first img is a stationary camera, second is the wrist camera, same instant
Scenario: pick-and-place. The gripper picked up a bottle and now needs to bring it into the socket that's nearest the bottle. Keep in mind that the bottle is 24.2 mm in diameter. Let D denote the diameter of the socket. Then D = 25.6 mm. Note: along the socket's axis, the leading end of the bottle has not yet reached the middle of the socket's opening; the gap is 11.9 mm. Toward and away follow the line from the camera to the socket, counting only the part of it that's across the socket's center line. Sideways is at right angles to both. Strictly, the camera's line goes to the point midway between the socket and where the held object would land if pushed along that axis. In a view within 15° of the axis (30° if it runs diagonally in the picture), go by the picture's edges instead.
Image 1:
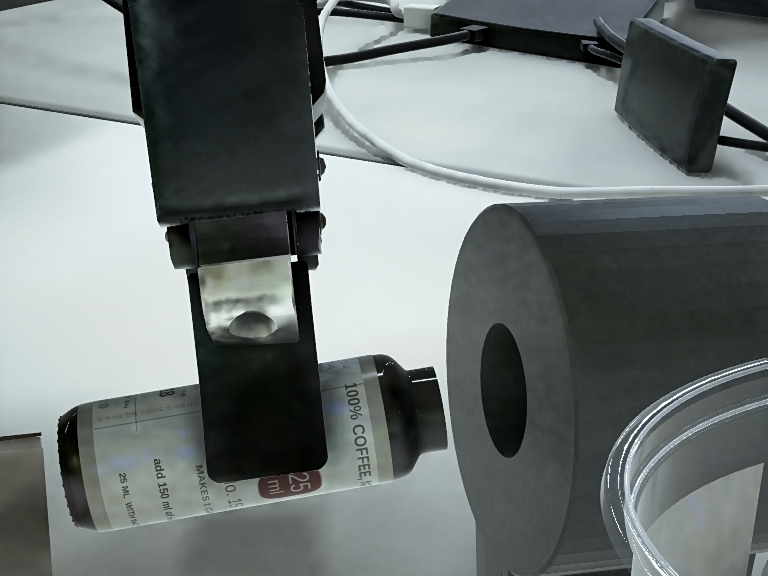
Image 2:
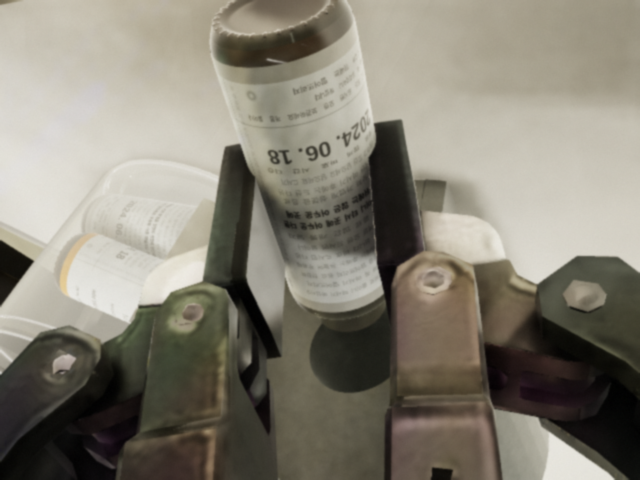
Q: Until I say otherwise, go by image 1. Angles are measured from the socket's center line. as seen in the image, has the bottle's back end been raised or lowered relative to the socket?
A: it's been lowered.
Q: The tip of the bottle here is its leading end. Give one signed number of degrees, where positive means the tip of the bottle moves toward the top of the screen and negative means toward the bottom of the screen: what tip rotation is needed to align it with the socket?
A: -5
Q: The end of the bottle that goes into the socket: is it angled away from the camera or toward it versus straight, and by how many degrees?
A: Toward the camera, 12°
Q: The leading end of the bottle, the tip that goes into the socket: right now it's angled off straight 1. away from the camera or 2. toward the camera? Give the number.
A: 2
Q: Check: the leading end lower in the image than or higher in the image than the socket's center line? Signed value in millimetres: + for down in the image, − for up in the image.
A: +2
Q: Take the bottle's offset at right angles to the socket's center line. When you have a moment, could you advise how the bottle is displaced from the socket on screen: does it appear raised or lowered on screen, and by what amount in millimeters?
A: Lowered, 2 mm
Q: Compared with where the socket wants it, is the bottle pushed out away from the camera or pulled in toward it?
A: Pushed out
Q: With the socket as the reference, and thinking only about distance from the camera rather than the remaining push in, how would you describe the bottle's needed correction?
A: Closer to the camera
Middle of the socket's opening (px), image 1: (502, 390)
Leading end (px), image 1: (439, 407)
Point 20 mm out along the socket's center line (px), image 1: (401, 398)
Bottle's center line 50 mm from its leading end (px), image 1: (176, 453)
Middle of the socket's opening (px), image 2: (358, 343)
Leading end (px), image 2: (351, 304)
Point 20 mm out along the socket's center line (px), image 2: (326, 295)
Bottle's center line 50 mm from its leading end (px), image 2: (302, 115)
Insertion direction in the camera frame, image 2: [0.39, 0.63, 0.67]
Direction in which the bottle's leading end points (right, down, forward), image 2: [0.20, 0.74, 0.65]
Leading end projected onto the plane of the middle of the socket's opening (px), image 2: (369, 332)
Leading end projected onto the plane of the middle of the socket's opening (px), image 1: (498, 403)
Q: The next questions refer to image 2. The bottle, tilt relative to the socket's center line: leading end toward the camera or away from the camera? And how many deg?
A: 0°
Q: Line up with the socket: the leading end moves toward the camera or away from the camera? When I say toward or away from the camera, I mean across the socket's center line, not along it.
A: Toward
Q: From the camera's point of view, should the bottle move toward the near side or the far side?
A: Toward the near side.
